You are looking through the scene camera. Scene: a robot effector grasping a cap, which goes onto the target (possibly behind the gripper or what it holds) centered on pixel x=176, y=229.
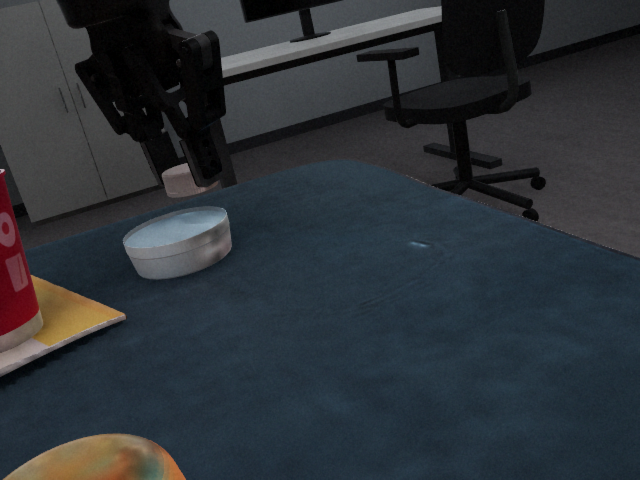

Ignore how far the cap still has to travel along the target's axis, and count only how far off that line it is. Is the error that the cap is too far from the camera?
Yes
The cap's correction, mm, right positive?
-20 mm
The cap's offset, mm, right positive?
20 mm
